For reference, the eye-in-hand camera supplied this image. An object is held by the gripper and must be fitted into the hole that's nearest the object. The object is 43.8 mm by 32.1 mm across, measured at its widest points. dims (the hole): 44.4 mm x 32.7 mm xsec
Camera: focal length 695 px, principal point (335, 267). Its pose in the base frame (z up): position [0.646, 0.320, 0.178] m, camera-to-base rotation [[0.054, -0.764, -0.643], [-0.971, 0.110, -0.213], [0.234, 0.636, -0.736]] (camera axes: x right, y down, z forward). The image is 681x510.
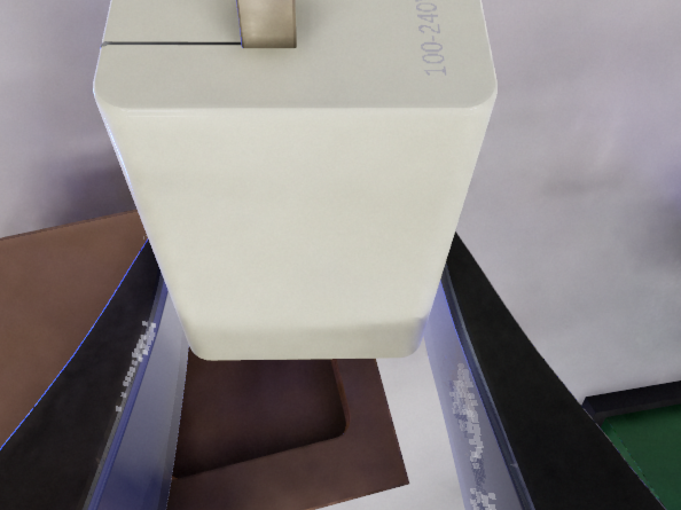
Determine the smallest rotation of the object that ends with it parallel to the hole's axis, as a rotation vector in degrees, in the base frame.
[1, -14, 2]
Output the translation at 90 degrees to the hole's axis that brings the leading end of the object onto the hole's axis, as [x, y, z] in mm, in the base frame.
[-9.1, 16.5, 10.6]
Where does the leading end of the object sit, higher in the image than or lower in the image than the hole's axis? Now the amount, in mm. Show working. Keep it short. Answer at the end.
Leading end at (305, 284), hole at (241, 384)
Gap along the axis ≈ 25.1 mm
Pushed straight in, it lands at (304, 313)
Its miss has a component of 71.8 px up in the image
Scale that way ≈ 4.35 px/mm
Offset = 71.8 / 4.35 = 16.5 mm
So: higher, 16.5 mm
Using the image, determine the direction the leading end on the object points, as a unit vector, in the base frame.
[-0.94, -0.10, -0.31]
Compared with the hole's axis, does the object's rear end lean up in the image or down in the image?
up
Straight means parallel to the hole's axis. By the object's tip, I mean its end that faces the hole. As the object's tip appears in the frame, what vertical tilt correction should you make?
Tip tilted up
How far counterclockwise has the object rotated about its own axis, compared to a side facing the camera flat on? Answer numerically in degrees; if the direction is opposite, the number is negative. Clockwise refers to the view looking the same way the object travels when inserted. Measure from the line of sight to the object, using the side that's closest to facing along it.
-1
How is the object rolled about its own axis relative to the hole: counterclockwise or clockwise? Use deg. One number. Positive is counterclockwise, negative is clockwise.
-13
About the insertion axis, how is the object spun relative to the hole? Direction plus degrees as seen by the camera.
CW 13°
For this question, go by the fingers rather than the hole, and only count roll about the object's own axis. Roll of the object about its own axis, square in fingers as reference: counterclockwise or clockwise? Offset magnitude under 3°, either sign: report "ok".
ok
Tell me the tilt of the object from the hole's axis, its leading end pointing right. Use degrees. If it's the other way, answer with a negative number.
1
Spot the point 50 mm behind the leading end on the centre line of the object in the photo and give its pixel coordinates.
(300, 103)
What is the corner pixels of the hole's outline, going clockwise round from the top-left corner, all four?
(129, 337), (319, 293), (355, 432), (154, 484)
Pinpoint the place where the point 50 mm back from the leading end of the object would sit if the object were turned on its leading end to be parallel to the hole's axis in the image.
(308, 181)
